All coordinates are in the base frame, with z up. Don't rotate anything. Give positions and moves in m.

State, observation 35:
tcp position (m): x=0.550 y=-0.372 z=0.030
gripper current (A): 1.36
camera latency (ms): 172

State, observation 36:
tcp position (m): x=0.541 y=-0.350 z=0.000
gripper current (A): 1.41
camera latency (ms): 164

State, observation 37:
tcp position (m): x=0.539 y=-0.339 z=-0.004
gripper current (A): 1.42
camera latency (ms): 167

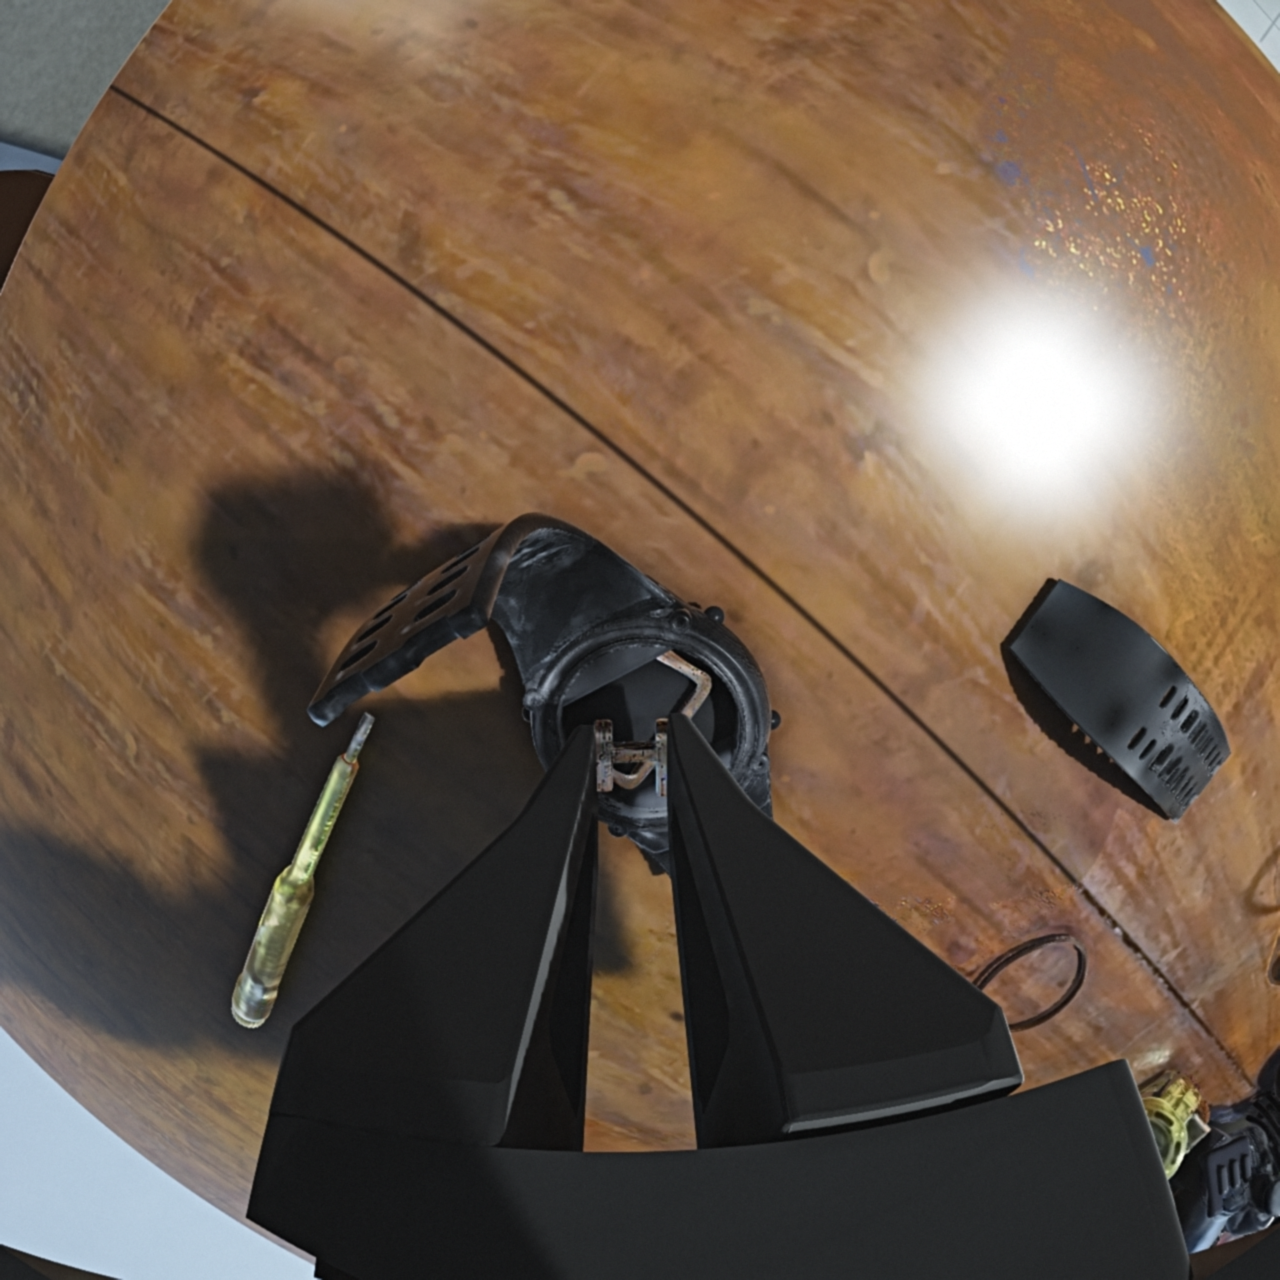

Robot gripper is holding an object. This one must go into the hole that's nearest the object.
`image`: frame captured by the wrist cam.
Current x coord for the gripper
0.539
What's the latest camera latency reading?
167 ms
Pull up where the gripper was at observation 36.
x=0.541 y=-0.350 z=0.000
